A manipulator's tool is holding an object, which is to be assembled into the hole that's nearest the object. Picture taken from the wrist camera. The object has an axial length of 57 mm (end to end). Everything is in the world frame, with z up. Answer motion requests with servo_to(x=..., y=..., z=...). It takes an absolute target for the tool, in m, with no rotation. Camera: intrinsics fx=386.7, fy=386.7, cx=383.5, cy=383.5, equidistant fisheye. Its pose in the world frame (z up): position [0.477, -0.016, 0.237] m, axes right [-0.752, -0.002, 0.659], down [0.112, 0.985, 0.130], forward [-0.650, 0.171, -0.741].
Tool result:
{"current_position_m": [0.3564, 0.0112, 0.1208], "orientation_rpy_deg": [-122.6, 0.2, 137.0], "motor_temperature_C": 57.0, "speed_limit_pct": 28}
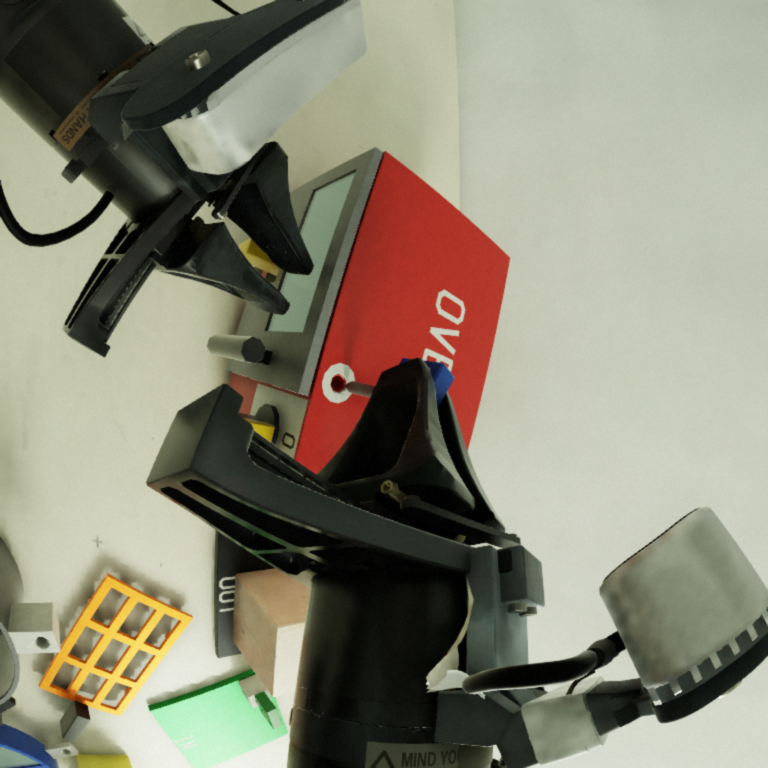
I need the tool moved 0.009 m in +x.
servo_to(x=0.3654, y=0.0112, z=0.1208)
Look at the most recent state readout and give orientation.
[-122.6, 0.2, 137.0]
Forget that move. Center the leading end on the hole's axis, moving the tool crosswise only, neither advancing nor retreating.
servo_to(x=0.3597, y=0.0098, z=0.1208)
